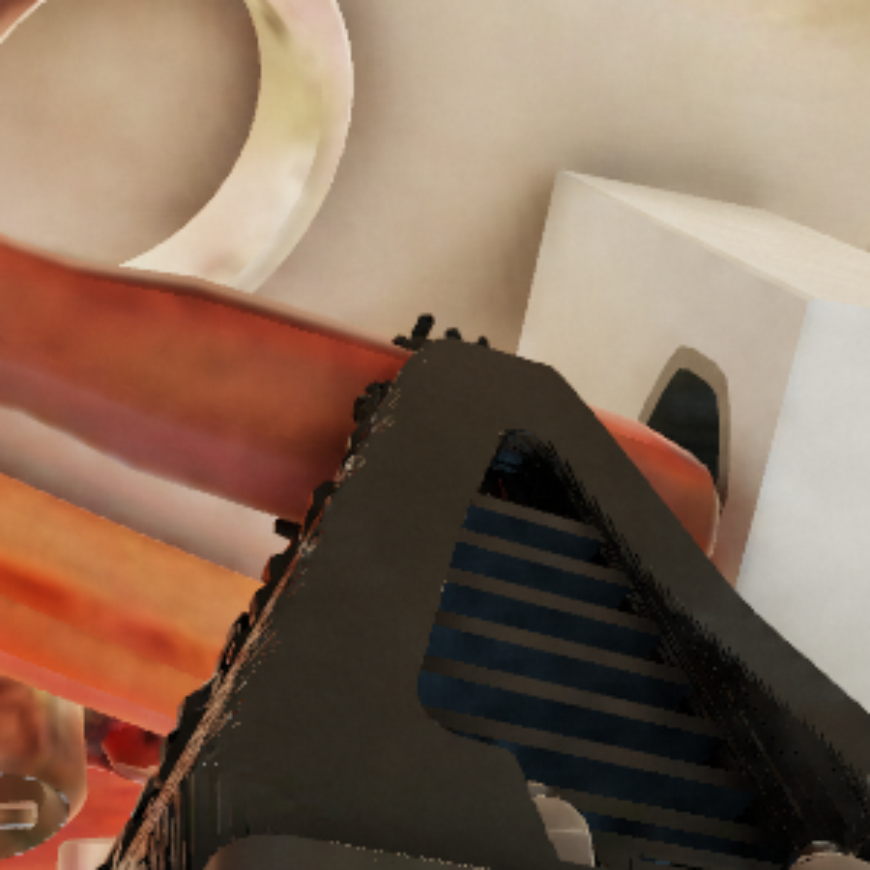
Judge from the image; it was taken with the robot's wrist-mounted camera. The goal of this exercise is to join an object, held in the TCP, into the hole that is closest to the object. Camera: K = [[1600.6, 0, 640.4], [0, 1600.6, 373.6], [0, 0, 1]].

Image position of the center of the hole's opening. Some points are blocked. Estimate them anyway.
(677, 461)
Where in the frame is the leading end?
(698, 538)
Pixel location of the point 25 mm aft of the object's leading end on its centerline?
(479, 469)
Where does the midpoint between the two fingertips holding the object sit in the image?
(443, 421)
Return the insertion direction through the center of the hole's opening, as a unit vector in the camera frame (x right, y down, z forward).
[0.91, 0.13, 0.40]
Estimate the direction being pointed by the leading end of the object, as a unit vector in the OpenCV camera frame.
[0.87, 0.31, 0.39]
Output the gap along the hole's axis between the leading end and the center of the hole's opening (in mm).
1
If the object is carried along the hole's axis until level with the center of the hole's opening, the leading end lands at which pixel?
(709, 539)
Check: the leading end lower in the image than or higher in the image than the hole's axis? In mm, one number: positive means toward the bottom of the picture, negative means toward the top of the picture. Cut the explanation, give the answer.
+8
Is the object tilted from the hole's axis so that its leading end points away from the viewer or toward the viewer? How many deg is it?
1° away
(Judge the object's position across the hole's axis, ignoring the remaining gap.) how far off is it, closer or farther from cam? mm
closer, 10 mm
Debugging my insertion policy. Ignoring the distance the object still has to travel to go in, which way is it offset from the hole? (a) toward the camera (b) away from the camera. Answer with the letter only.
a
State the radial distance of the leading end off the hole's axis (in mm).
12
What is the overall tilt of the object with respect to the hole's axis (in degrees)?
10
